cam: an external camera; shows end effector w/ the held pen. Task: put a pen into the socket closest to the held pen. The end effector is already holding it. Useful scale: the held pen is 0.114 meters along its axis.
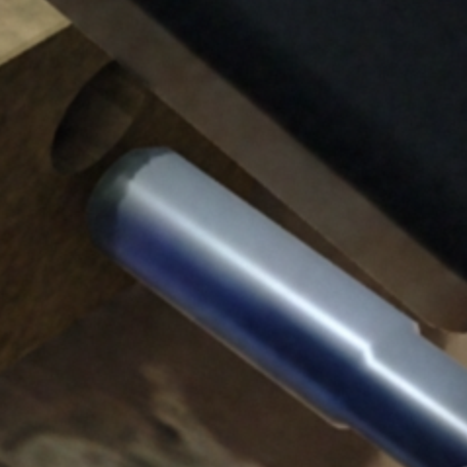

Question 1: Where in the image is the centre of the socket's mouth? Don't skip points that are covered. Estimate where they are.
(101, 113)
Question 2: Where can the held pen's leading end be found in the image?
(117, 187)
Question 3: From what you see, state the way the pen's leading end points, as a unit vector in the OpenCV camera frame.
[-0.73, -0.56, 0.39]
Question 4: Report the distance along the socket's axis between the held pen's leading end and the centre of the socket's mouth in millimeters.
2.6 mm
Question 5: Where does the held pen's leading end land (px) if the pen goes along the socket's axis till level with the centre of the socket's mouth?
(98, 173)
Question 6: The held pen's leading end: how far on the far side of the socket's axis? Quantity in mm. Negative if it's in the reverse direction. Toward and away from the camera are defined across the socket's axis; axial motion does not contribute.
8.1
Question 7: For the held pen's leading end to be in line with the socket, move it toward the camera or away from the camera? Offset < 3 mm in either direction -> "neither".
Toward
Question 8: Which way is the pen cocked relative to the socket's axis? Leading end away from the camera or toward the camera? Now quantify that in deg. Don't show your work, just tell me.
Away, 1°
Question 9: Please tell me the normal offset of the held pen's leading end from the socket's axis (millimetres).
9.5 mm
